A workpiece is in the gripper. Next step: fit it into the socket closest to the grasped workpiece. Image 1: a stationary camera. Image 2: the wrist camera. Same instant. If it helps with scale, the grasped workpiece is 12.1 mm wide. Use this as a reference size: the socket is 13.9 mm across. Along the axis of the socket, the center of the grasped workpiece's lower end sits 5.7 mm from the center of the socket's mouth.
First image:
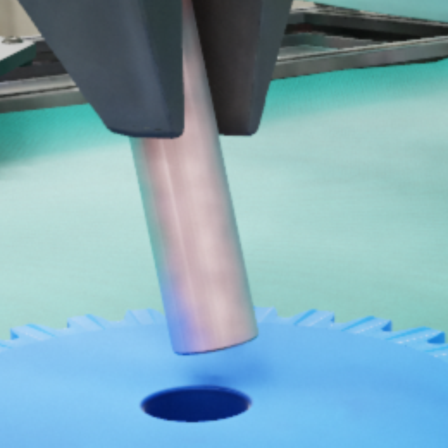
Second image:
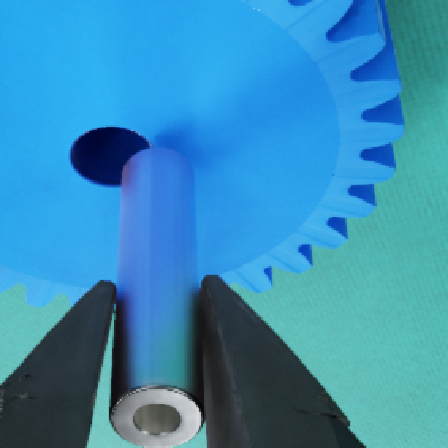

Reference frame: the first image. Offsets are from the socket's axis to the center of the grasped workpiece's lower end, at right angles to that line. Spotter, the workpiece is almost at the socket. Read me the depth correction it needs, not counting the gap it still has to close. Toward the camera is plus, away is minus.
+8 mm
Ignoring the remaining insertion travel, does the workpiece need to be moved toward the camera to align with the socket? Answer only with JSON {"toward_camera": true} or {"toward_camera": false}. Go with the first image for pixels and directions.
{"toward_camera": true}
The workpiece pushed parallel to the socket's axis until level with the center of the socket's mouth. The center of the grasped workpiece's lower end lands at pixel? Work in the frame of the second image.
(158, 151)
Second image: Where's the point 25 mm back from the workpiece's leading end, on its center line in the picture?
(157, 273)
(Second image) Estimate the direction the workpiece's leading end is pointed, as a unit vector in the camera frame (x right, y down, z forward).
[0.03, -0.65, 0.76]
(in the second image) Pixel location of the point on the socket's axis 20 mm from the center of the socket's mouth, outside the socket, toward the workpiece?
(107, 249)
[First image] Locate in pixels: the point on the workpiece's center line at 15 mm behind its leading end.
(194, 237)
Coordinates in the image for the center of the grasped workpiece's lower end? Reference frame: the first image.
(216, 344)
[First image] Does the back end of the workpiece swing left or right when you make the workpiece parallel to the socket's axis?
right
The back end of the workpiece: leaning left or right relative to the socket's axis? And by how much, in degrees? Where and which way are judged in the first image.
10° left
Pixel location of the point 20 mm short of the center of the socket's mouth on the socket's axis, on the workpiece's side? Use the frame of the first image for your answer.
(192, 256)
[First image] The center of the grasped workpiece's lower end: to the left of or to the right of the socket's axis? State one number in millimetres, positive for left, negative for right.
-3
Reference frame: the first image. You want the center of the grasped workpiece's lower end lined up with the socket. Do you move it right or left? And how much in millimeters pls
3 mm left
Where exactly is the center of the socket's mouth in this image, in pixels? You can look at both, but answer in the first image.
(196, 402)
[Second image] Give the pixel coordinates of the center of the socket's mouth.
(112, 158)
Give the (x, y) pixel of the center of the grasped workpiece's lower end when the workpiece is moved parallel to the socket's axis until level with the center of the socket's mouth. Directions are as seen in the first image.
(217, 384)
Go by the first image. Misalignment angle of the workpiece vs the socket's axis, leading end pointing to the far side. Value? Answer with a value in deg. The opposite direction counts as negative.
-8
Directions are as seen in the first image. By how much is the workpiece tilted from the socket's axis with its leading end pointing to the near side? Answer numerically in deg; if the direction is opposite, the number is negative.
+8
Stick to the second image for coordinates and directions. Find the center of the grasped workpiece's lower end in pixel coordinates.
(158, 176)
